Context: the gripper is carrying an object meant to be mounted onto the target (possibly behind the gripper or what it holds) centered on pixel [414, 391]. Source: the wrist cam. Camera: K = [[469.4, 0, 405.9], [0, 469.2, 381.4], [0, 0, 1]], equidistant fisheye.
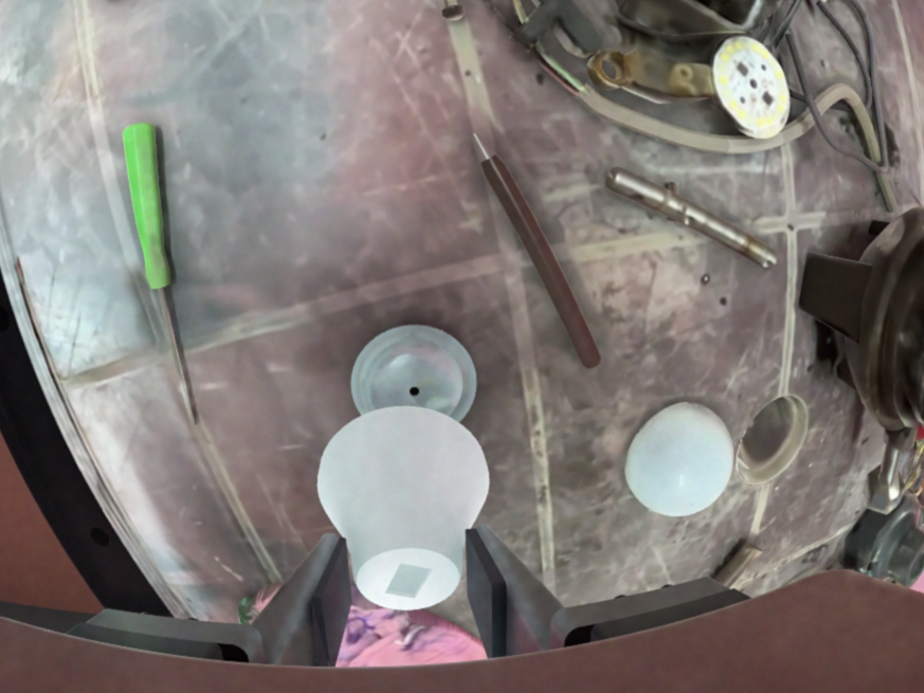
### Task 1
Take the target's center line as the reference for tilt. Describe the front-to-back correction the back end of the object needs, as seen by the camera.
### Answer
Leaning toward the camera
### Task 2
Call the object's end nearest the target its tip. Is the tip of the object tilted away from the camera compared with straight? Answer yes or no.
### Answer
no
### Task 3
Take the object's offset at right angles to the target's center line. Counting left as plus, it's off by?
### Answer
5.4 mm
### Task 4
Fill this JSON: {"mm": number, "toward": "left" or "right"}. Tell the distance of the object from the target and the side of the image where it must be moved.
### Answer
{"mm": 5.4, "toward": "right"}
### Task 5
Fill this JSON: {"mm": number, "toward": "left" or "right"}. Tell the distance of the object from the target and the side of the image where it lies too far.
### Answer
{"mm": 5.4, "toward": "left"}
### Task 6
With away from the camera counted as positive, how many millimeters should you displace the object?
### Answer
-18.0 mm
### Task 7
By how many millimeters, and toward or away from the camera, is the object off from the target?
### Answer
18.0 mm away from the camera.
